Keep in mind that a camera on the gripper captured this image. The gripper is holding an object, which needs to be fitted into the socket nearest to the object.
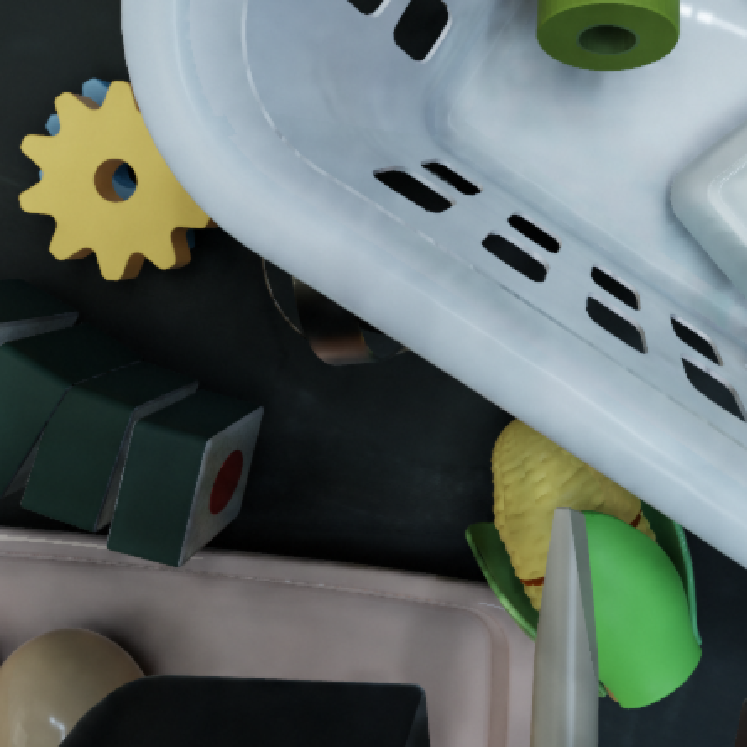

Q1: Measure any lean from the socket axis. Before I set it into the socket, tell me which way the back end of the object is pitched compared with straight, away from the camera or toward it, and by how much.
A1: Toward the camera by 12°
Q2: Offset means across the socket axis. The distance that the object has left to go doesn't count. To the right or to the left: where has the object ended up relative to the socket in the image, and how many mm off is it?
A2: To the left, 5.6 mm
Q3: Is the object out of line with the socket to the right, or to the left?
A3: left
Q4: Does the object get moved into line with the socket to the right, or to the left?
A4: right
